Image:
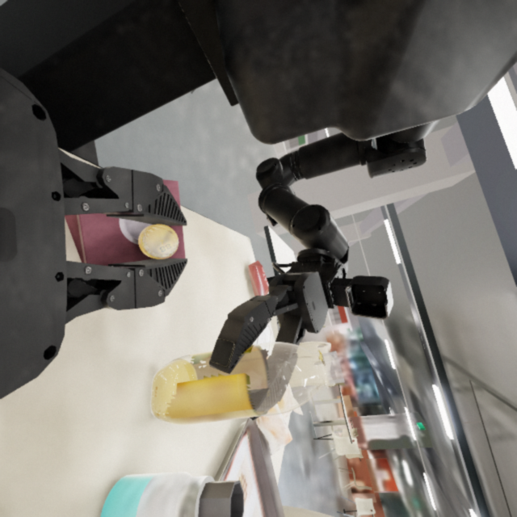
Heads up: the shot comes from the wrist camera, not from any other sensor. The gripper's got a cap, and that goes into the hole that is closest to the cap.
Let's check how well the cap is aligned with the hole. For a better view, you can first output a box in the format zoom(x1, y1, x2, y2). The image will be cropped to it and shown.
zoom(90, 190, 220, 320)
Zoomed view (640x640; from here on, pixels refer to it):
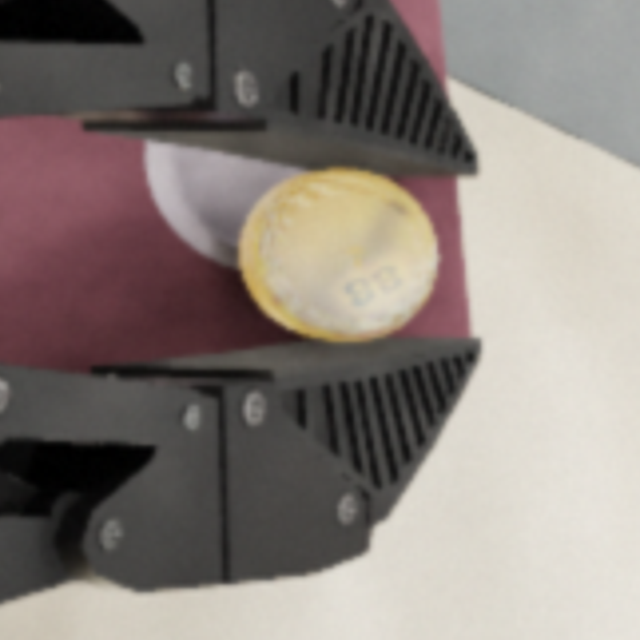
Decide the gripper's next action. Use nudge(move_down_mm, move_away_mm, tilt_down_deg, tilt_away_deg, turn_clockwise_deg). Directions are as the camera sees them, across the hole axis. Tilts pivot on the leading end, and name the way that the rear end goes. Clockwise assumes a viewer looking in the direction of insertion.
nudge(-17.2, -5.1, 1, 6, 0)
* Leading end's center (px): (332, 255)
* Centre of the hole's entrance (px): (270, 166)
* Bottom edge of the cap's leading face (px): (343, 337)
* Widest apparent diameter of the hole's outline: 193 px
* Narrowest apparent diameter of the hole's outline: 172 px
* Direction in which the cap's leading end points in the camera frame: [-0.57, -0.07, 0.82]
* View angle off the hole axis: 15.0 deg
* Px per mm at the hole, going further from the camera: 5.7
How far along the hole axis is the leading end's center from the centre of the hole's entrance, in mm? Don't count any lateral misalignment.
Hard to tell when looking along the axis: roughly 0 to 21 mm. A side view would settle it.
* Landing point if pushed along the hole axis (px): (310, 254)
